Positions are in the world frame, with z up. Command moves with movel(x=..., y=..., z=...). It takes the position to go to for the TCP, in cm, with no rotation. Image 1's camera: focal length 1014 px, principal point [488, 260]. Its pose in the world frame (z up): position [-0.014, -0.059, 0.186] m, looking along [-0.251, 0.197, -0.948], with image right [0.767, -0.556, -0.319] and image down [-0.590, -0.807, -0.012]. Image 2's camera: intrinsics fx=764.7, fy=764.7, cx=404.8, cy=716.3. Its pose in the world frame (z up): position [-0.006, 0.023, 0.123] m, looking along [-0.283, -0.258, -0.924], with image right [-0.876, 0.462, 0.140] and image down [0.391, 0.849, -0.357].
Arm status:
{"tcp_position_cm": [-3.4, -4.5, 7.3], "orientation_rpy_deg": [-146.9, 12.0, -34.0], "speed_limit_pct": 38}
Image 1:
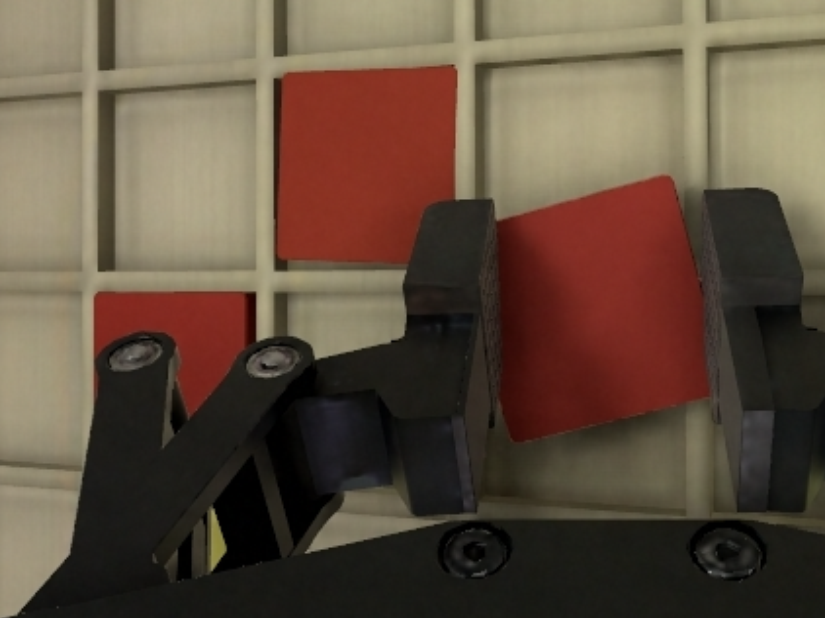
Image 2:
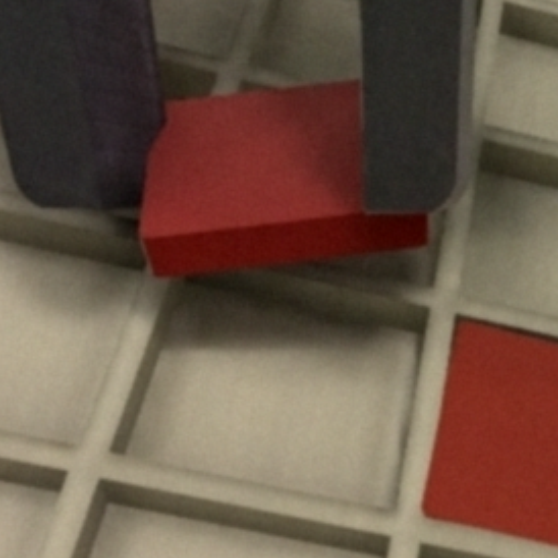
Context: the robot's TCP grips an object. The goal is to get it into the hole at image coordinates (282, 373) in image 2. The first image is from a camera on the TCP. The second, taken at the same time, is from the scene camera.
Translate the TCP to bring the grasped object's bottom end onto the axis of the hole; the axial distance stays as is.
movel(x=-2.6, y=-2.9, z=7.3)
